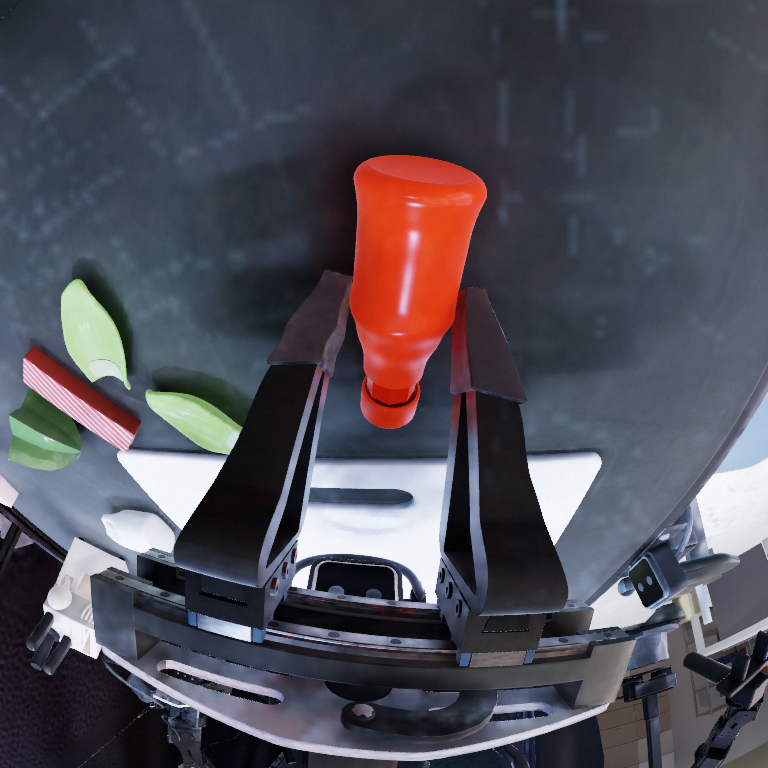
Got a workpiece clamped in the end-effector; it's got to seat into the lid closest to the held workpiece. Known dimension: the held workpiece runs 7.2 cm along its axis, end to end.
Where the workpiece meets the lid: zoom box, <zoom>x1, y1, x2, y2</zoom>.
<zoom>260, 220, 490, 450</zoom>
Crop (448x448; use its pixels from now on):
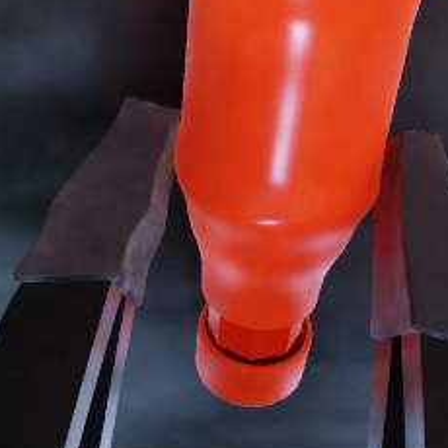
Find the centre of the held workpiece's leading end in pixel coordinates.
[254, 325]
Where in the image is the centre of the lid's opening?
[256, 324]
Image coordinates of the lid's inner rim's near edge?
[249, 362]
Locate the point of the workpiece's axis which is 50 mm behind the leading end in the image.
[294, 58]
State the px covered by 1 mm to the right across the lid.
5.7
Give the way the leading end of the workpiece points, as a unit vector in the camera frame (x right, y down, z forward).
[-0.09, 0.69, 0.72]
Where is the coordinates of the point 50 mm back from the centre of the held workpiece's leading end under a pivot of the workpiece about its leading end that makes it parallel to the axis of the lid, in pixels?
[298, 70]
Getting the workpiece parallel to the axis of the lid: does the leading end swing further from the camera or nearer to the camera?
Further
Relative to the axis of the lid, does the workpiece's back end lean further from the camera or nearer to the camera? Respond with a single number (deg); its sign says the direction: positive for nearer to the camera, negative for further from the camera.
-3
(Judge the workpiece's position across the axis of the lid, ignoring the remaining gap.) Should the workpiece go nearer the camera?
No
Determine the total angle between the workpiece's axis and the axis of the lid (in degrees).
4 degrees
